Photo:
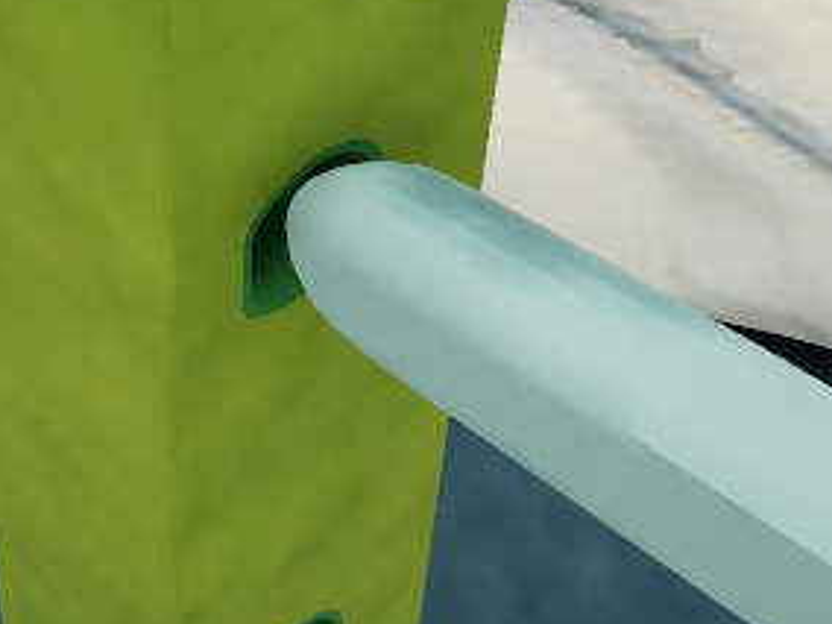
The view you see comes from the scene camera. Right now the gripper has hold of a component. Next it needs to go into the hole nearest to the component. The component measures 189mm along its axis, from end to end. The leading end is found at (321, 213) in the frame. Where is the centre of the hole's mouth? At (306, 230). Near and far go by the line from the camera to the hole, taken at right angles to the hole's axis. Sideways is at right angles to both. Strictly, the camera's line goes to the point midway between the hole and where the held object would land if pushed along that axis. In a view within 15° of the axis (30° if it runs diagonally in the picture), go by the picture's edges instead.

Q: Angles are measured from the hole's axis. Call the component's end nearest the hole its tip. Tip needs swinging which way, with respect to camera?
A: Toward the camera.
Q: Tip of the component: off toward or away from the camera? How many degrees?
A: Away, 22°
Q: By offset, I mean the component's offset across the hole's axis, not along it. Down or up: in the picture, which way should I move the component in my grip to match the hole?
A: down
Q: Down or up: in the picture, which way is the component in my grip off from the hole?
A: up
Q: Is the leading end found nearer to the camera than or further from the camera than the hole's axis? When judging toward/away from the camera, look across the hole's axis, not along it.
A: nearer
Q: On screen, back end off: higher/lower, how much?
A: Higher, 5°
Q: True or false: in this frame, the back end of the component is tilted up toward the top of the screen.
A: True
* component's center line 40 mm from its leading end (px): (704, 454)
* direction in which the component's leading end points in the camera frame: [-0.50, -0.35, 0.79]
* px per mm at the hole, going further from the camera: 5.2
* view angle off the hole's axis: 66°
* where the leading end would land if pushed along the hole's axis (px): (290, 187)
